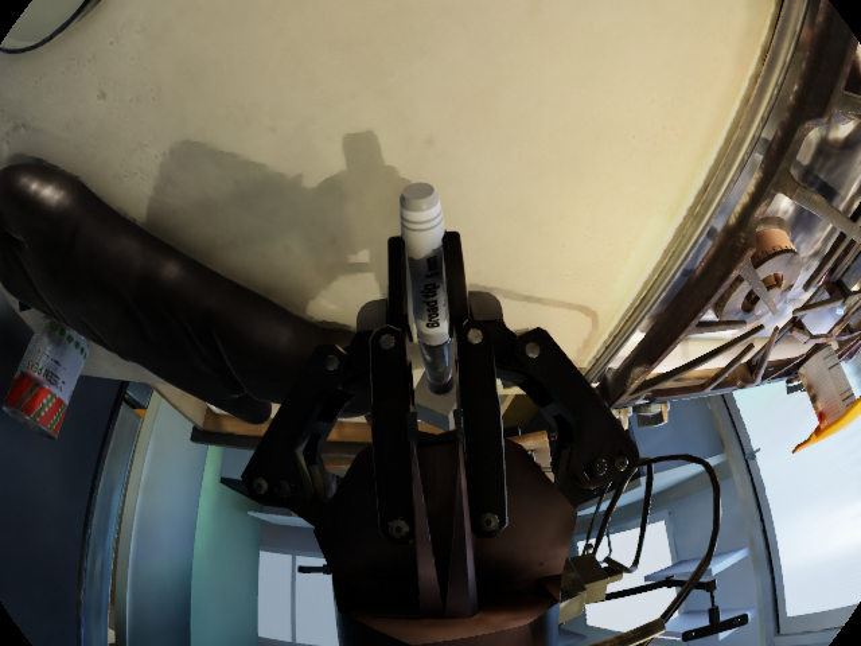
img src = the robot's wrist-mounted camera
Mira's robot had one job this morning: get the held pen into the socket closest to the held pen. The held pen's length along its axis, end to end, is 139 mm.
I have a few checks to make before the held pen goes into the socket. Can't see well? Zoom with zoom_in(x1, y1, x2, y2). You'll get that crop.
zoom_in(360, 290, 510, 440)
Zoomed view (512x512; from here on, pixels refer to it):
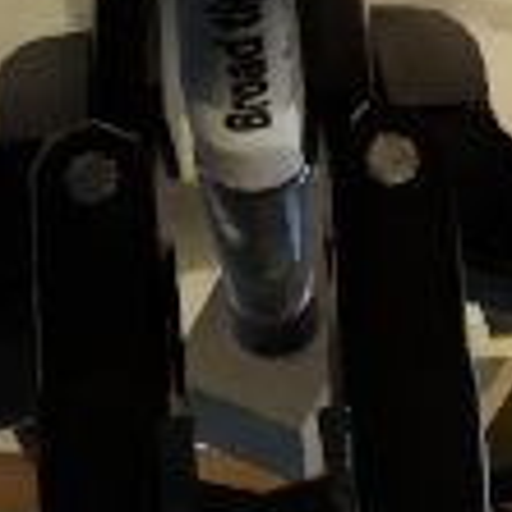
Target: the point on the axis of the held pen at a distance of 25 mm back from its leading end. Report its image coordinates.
(262, 225)
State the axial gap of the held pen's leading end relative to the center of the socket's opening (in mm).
25.6
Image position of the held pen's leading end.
(270, 289)
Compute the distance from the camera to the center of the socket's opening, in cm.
25.8 cm
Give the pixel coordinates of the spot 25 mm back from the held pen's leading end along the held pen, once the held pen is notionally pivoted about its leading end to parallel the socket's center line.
(260, 219)
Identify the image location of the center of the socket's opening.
(274, 315)
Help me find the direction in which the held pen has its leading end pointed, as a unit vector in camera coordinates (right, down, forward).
[0.07, 0.57, 0.82]
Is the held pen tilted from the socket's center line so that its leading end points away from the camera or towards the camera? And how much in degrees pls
3.0 degrees away
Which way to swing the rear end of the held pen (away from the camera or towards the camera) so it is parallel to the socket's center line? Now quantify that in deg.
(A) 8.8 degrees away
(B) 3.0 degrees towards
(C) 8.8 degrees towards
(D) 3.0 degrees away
D
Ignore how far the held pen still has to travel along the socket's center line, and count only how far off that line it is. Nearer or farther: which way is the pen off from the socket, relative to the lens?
Nearer
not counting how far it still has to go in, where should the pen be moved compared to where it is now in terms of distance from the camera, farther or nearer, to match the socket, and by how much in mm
farther, 7.8 mm
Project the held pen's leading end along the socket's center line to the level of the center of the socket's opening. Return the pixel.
(277, 347)
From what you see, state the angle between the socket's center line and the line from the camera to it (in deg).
28.2
